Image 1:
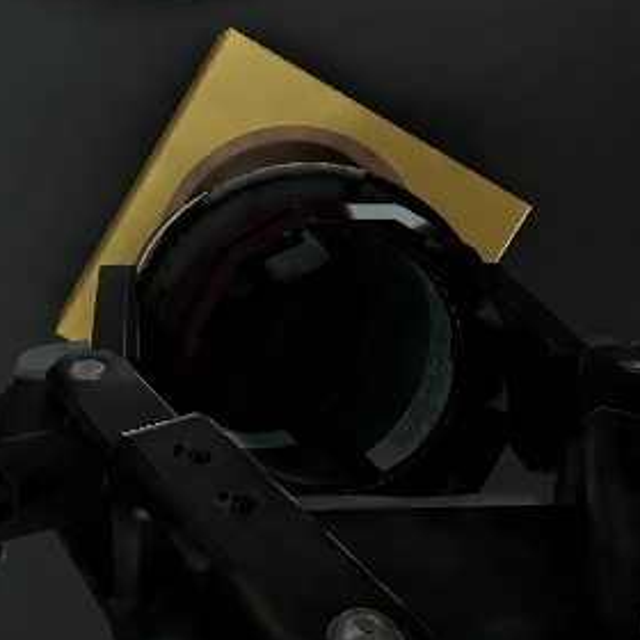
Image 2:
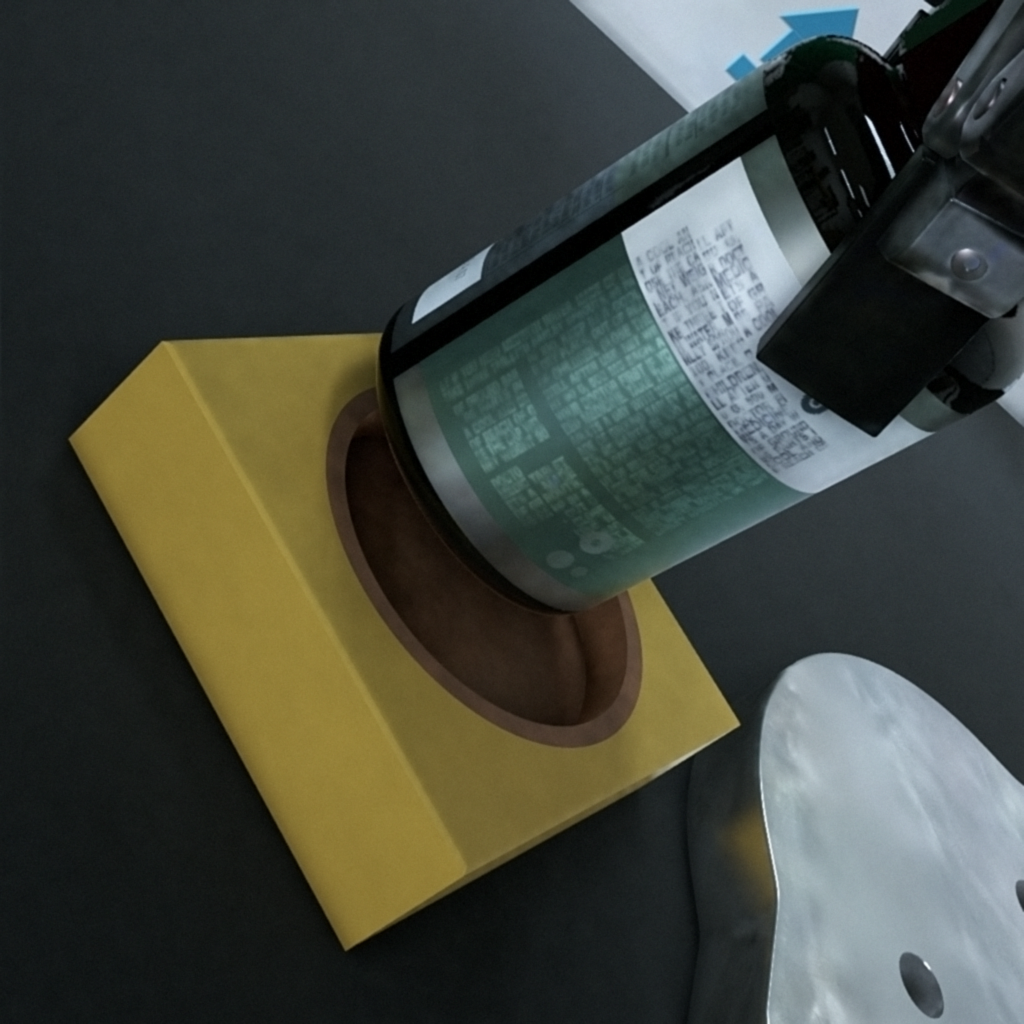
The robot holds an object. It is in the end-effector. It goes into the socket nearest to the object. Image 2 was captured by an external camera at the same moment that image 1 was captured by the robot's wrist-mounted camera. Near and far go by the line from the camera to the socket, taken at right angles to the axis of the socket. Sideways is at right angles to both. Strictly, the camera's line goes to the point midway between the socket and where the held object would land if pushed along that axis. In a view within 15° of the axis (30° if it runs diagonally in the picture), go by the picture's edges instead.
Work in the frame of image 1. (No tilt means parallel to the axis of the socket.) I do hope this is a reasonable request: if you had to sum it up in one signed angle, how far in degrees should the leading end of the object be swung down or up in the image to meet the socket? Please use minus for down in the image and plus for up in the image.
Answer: +8°
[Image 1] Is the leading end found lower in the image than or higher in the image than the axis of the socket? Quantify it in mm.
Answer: 11 mm lower
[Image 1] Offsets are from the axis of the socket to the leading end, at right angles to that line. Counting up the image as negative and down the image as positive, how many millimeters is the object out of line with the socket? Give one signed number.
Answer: +11 mm
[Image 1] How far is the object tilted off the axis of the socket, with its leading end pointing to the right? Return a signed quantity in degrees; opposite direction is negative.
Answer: 0
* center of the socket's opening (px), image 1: [290, 262]
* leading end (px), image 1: [243, 306]
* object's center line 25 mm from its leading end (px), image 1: [258, 314]
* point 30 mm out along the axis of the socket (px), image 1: [314, 285]
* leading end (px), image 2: [484, 464]
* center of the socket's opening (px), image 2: [494, 557]
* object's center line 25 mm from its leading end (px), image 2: [594, 399]
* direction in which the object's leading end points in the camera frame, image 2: [-0.77, 0.43, 0.47]
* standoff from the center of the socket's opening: 5 mm
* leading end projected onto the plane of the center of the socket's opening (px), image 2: [467, 478]
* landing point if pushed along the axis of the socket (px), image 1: [241, 302]
